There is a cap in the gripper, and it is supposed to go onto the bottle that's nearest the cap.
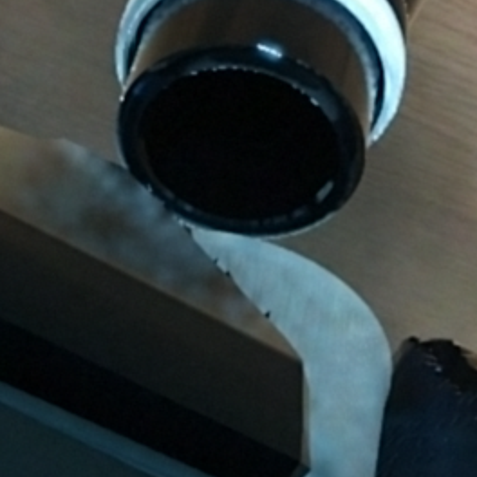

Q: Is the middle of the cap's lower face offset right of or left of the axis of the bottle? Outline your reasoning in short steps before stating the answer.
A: Leading end at x=215, y=353, bottle at x=237, y=152
Gap along the axis ≈ 23.2 mm
Pushed straight on, it lands at x=255, y=171
Its miss has a component of 22.3 px right
Scale that way ≈ 10.38 px/mm
Offset = 22.3 / 10.38 = 2.1 mm
Answer: right

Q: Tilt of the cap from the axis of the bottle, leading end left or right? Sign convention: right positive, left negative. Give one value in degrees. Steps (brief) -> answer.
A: Leading end at x=215, y=353
10 mm back along its center line: x=193, y=446
If it were straight, that would be at x=194, y=446
The difference has a component of 1.2 px left
At about 12.38 px/mm, that's 1.2 / 12.38 = 0.1 mm
Its back end leans asin(0.1 / 10) = 1° that way, so its leading end points right
Answer: 1

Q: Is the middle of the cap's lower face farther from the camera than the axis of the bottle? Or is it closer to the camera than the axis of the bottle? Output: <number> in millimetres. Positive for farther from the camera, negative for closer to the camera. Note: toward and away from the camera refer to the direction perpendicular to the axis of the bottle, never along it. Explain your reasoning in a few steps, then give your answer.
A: Leading end at x=215, y=353, bottle at x=237, y=152
Gap along the axis ≈ 23.2 mm
Pushed straight on, it lands at x=255, y=171
Its miss has a component of 15.0 px farther from the camera
Scale that way ≈ 7.82 px/mm
Offset = 15.0 / 7.82 = 1.9 mm
Answer: 1.9
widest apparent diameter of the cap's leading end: 347 px
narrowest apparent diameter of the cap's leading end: 220 px
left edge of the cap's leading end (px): x=49, y=314
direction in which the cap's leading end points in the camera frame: [0.23, -0.77, 0.60]
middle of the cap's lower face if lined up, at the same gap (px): x=194, y=333
